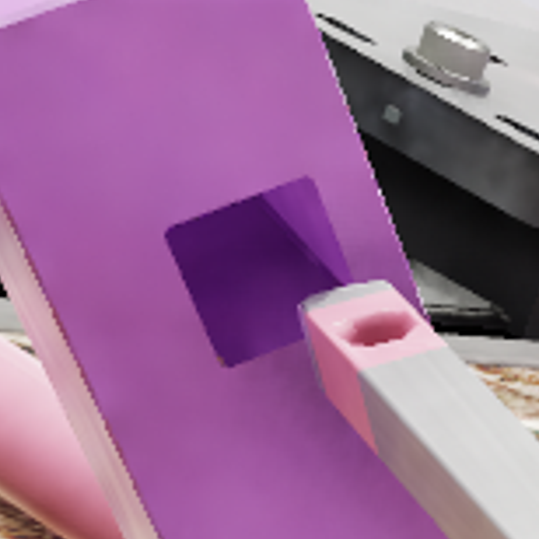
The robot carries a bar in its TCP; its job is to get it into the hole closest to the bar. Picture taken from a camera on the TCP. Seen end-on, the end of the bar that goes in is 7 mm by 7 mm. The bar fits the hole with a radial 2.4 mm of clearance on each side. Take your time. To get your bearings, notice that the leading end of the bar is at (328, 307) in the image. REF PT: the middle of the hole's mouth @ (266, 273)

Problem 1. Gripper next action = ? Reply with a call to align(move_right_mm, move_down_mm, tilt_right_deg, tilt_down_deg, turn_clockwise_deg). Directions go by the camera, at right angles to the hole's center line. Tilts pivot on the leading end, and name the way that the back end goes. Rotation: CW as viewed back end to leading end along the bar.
align(-3.9, -3.5, 0, 0, -7)
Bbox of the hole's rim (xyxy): [161, 173, 367, 370]
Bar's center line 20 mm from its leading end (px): (414, 402)
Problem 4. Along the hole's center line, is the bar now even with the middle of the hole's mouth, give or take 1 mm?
Yes
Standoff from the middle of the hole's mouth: 0.4 mm
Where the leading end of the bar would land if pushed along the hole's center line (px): (326, 305)
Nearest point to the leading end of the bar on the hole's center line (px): (268, 274)
